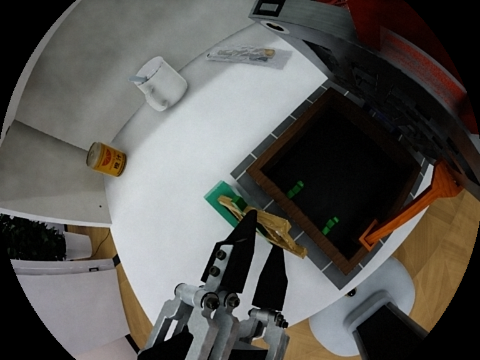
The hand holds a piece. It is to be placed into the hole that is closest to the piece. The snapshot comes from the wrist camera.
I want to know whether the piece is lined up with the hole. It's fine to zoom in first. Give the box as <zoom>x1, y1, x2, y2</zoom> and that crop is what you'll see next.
<zoom>180, 150, 320, 290</zoom>
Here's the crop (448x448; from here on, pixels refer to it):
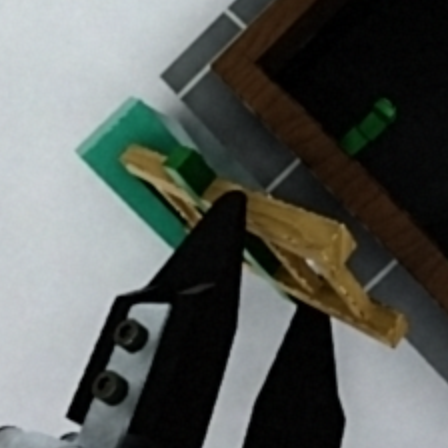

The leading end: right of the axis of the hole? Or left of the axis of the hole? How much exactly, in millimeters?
3 mm left

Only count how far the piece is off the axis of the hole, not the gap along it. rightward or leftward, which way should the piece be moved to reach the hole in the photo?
rightward

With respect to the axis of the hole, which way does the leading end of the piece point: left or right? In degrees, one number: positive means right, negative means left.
-11

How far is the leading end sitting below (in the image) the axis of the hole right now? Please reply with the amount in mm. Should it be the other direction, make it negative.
-1

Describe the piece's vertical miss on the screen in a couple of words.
Too far up

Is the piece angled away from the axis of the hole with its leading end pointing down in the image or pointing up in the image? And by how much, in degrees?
2° up

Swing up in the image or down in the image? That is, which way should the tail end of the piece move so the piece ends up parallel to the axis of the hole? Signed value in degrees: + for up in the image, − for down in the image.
2
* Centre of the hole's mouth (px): [168, 193]
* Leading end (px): [164, 193]
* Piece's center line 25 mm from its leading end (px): [204, 214]
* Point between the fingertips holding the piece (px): [284, 244]
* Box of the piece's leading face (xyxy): [117, 142, 205, 238]
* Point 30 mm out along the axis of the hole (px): [199, 216]
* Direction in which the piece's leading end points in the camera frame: [-0.52, -0.09, 0.85]
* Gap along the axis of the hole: 5 mm
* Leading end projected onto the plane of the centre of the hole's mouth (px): [159, 190]
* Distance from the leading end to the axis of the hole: 3 mm
